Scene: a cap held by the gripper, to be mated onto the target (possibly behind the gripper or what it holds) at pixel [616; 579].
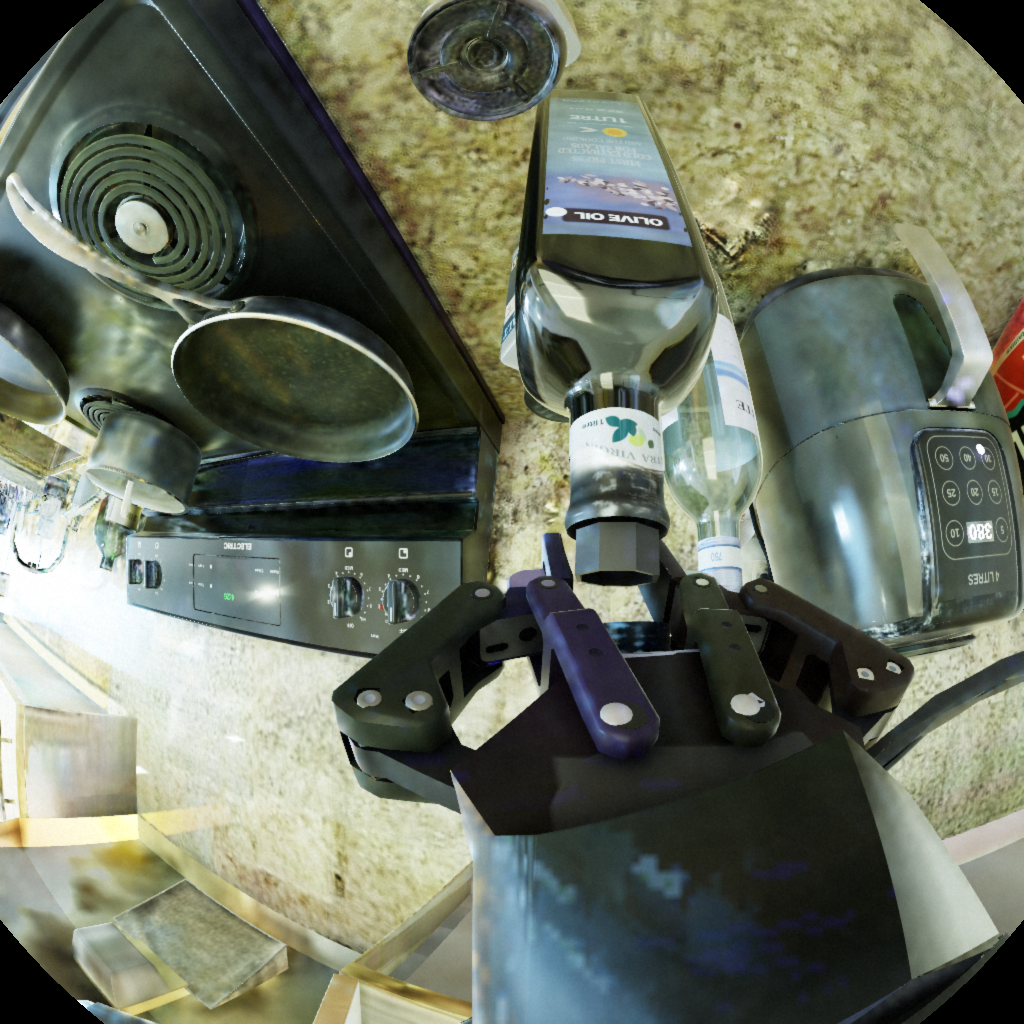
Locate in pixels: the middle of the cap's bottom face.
(618, 628)
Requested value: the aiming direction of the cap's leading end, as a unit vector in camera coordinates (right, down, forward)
[0.02, -0.93, 0.36]
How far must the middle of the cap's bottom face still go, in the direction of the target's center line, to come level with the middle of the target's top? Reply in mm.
14 mm
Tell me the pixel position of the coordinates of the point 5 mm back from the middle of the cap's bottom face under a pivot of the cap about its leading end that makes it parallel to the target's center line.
(617, 644)
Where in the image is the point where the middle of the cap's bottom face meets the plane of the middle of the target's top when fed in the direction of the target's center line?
(619, 582)
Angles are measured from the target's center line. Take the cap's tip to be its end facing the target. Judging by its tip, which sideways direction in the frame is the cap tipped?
Left
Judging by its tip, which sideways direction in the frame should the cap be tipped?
Right
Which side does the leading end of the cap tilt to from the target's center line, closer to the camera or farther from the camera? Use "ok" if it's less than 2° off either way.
ok
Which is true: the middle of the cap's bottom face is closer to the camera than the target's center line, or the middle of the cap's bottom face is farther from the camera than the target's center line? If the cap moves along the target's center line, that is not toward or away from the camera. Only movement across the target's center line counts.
farther
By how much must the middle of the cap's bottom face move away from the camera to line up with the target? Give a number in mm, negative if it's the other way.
-5
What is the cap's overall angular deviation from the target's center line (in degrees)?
4°
